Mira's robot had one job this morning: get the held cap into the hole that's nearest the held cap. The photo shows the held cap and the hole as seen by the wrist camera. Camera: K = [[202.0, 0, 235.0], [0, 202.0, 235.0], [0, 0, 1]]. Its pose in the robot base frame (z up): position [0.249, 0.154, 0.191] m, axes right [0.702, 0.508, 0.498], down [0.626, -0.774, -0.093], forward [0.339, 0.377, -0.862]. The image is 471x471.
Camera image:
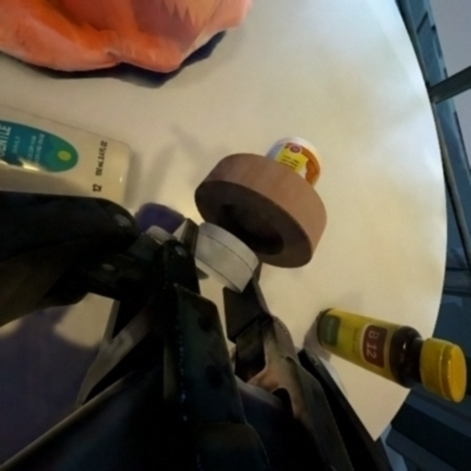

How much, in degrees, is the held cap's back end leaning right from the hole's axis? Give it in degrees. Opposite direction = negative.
-1.6

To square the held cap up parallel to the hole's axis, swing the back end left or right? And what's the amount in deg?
1.6° right

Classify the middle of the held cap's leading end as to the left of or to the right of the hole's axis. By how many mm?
5.0 mm left

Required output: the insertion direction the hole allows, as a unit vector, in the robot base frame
[0.00, 1.00, 0.00]

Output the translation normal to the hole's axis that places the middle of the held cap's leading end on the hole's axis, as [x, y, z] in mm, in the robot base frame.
[3.6, 0.0, 4.4]

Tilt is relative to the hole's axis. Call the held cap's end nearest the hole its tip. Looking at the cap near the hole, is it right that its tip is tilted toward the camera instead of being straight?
Yes

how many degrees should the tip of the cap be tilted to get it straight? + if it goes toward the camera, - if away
-3.9°

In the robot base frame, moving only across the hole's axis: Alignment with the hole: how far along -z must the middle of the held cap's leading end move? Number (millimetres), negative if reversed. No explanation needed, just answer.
-4.4

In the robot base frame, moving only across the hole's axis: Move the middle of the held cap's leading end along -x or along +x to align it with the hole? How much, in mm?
3.6 mm +x
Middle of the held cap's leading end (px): [228, 244]
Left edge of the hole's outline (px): [215, 211]
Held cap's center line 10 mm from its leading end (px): [218, 259]
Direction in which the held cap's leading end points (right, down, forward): [0.54, -0.78, 0.31]
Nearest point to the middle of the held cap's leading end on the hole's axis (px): [237, 248]
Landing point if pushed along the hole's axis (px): [239, 228]
